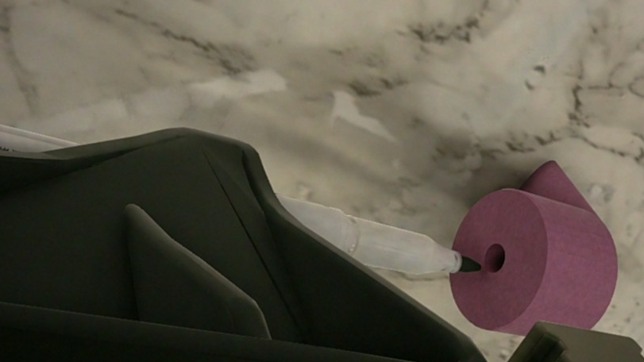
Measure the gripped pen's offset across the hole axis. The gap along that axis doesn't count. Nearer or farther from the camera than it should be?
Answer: farther
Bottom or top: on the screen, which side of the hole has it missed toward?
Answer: bottom
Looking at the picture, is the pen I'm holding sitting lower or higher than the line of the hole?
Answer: lower
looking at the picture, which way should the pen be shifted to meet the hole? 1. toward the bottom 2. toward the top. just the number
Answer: 2
